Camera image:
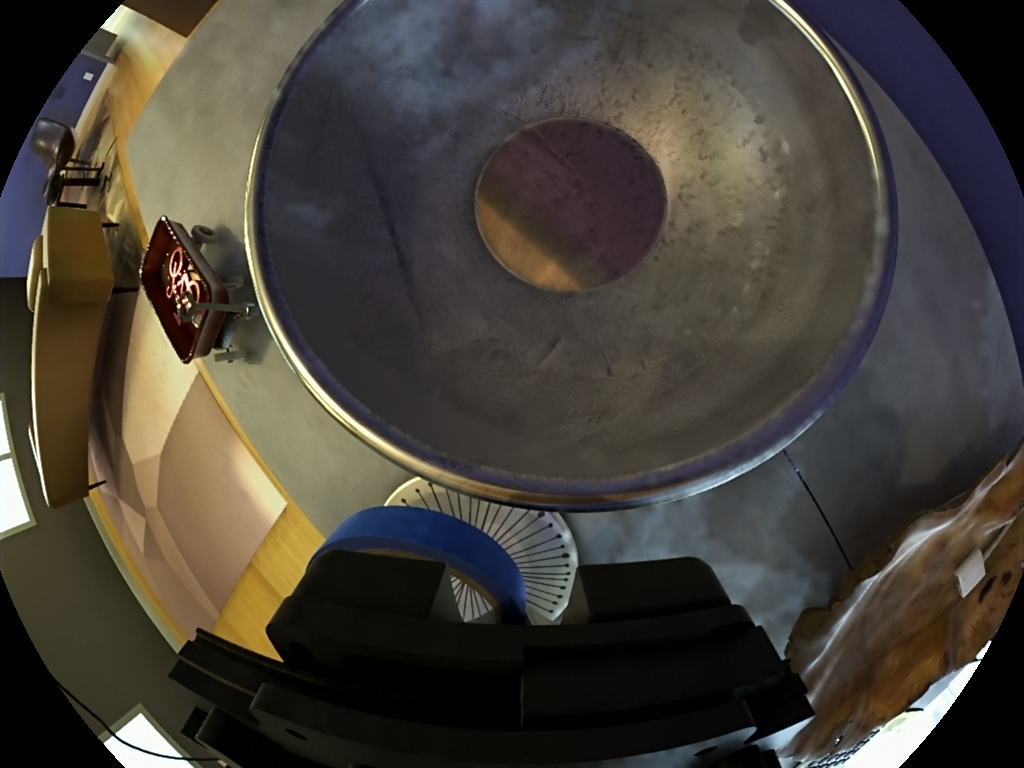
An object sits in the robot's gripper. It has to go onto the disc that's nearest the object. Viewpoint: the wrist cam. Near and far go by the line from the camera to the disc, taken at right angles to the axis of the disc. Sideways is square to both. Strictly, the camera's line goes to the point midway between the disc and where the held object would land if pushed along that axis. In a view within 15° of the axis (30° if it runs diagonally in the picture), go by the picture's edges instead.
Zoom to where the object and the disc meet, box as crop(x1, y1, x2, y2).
crop(260, 278, 750, 768)
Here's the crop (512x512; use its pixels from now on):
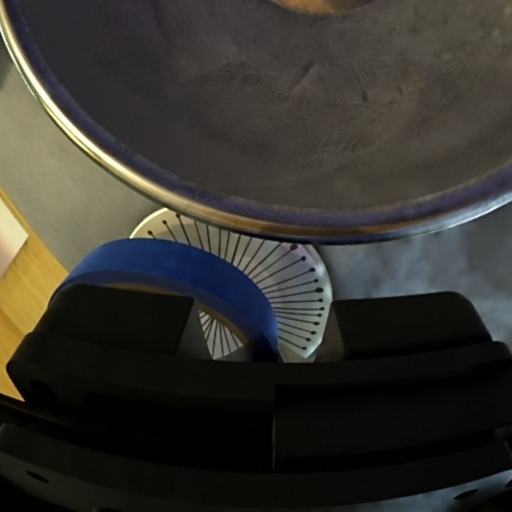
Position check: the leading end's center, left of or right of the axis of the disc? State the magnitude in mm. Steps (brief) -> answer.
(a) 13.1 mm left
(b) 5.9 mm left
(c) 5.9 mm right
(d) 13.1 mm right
Leading end at x=167, y=332, disc at x=218, y=302
Gap along the axis ≈ 25.0 mm
Pushed straight on, it lands at x=187, y=301
Its miss has a component of 27.6 px left
Scale that way ≈ 2.11 px/mm
Offset = 27.6 / 2.11 = 13.1 mm
=> a
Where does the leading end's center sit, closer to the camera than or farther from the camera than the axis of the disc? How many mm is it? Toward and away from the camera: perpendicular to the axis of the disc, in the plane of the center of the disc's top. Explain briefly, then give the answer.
Leading end at x=167, y=332, disc at x=218, y=302
Gap along the axis ≈ 25.0 mm
Pushed straight on, it lands at x=187, y=301
Its miss has a component of 14.9 px farther from the camera
Scale that way ≈ 1.54 px/mm
Offset = 14.9 / 1.54 = 9.7 mm
=> Farther, 9.7 mm
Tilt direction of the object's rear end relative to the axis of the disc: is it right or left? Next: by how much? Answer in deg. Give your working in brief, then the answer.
Leading end at x=167, y=332
10 mm back along its center line: x=161, y=347
If it were straight, that would be at x=157, y=346
The difference has a component of 3.7 px right
At about 2.45 px/mm, that's 3.7 / 2.45 = 1.5 mm
Its rear end leans asin(1.5 / 10) = 9° that way, so its leading end points left
=> Right, 9 degrees
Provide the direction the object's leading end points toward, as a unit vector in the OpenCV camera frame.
[0.02, -0.15, 0.99]
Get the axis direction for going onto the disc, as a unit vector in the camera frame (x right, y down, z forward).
[0.19, -0.13, 0.97]
